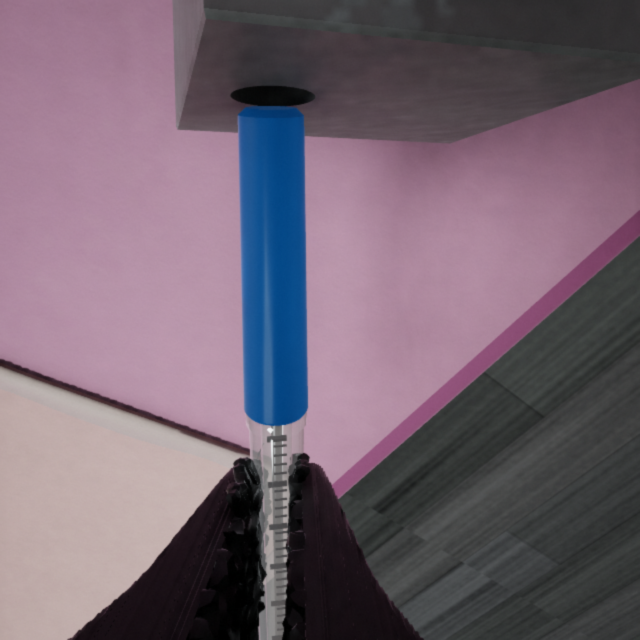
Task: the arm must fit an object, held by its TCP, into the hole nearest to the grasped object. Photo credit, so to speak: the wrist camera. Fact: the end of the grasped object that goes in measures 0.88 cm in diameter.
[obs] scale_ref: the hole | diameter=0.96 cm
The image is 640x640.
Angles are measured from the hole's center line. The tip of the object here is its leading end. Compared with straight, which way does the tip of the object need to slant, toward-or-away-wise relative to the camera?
Away from the camera

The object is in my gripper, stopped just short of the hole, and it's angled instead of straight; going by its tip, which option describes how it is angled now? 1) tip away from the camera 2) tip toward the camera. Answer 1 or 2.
2

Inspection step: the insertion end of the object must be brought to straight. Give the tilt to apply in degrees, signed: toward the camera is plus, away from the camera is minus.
-17°

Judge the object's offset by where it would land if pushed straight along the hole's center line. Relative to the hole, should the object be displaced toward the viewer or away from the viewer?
Toward the viewer
